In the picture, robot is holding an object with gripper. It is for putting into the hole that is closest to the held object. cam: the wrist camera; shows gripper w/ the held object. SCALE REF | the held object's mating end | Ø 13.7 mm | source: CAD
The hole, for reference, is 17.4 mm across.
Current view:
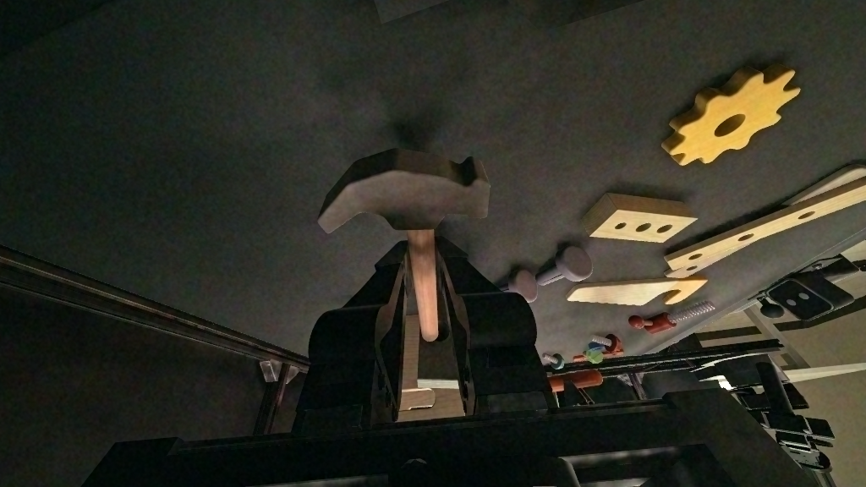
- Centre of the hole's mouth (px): [439, 330]
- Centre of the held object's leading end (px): [430, 334]
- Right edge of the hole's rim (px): [449, 332]
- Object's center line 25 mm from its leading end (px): [428, 319]
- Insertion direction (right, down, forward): [-0.04, 0.61, 0.80]
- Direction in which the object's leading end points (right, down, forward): [0.03, 0.69, 0.72]
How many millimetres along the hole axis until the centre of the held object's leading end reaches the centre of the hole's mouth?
Hard to tell at this size: probably 0 to 16 mm. A closer look would settle it.
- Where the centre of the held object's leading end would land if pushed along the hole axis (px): [430, 335]
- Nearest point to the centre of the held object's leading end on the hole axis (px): [439, 329]
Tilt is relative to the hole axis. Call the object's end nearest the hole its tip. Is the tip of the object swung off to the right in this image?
Yes.
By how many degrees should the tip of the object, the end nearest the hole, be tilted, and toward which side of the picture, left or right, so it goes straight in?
4.8° to the left
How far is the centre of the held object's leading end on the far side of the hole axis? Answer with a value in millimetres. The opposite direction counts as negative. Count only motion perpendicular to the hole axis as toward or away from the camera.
-5
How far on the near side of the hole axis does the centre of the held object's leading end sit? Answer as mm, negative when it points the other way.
5
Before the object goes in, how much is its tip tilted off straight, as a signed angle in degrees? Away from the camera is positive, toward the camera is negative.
-6.1°
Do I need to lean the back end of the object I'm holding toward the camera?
Yes.
